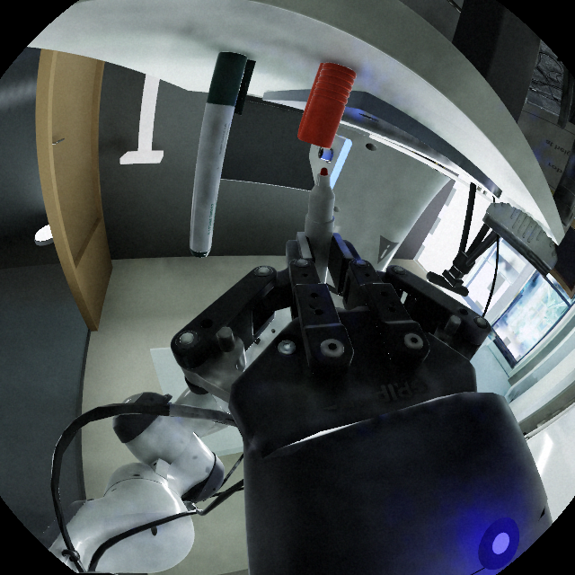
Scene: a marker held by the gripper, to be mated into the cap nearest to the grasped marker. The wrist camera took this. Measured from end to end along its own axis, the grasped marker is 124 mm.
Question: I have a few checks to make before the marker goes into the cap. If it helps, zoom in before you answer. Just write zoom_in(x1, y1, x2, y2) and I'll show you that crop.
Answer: zoom_in(270, 110, 380, 220)
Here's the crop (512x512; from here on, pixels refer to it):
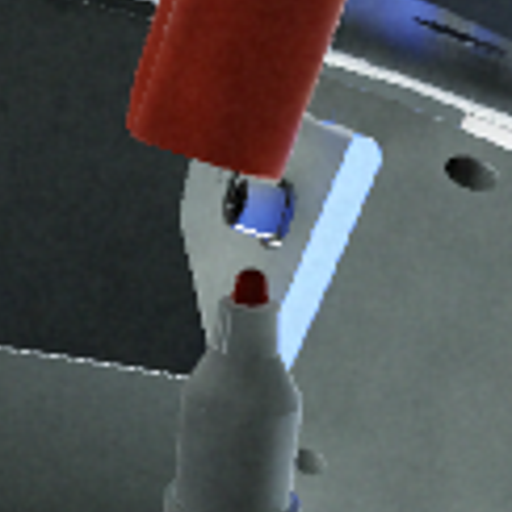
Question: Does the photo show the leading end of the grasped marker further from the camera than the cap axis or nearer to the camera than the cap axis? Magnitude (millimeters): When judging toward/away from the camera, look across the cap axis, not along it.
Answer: Can't tell exactly from this view: somewhere between 11.0 mm nearer and 10.0 mm further. I'd look again from closer, or from another side.
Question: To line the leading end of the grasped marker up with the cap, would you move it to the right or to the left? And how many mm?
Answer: Left, 8.7 mm
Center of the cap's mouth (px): (206, 155)
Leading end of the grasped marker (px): (252, 269)
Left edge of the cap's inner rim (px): (139, 136)
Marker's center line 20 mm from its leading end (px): (239, 424)
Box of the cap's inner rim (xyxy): [140, 135, 271, 176]
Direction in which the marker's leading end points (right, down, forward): [0.01, -0.72, -0.69]
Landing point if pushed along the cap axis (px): (283, 176)
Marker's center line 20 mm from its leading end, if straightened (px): (200, 421)
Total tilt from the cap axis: 14°
